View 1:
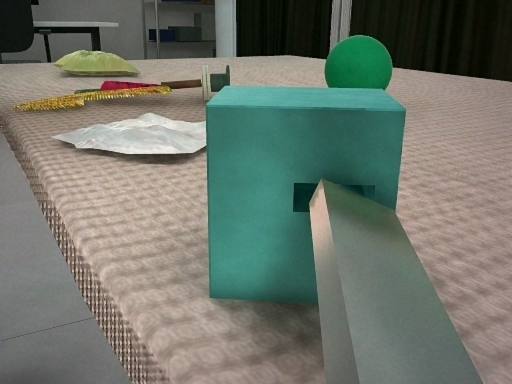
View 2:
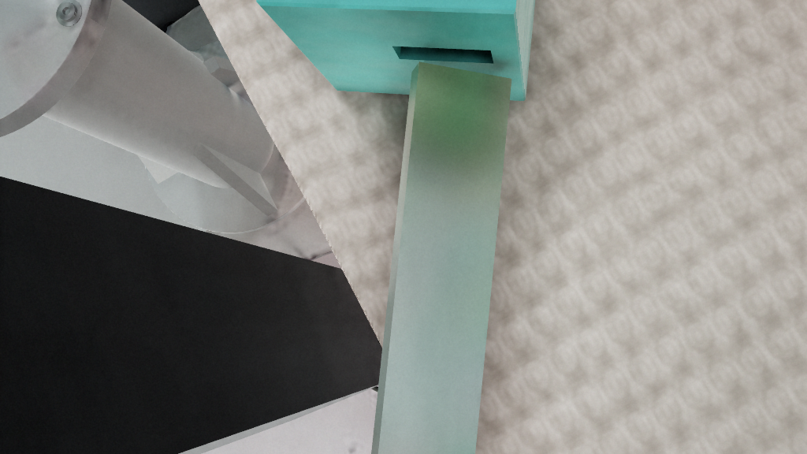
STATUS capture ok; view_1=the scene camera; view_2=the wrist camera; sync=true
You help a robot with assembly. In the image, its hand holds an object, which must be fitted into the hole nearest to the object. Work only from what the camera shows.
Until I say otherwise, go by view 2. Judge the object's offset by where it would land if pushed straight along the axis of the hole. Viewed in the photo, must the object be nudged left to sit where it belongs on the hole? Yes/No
Yes
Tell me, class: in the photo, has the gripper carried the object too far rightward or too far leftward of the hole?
It has carried it too far rightward.
